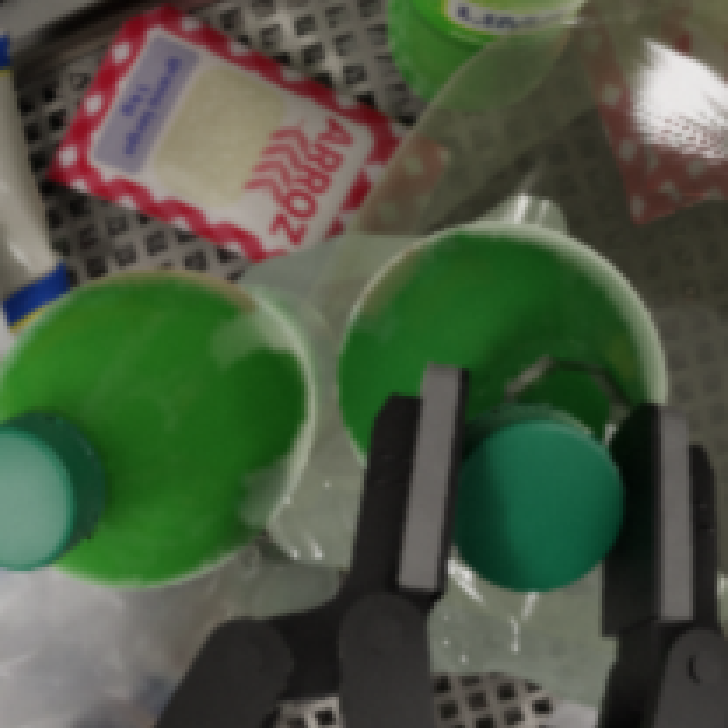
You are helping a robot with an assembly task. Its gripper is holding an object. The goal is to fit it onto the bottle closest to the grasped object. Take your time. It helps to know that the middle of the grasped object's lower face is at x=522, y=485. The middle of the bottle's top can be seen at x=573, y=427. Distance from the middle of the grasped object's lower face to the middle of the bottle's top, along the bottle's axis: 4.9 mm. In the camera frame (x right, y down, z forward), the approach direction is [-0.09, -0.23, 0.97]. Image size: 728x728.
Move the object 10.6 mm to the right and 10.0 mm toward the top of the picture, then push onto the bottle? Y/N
Yes. It's already straight, so go ahead.
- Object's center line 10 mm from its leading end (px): x=532, y=500
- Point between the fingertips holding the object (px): x=544, y=439
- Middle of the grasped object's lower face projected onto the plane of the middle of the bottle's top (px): x=517, y=479
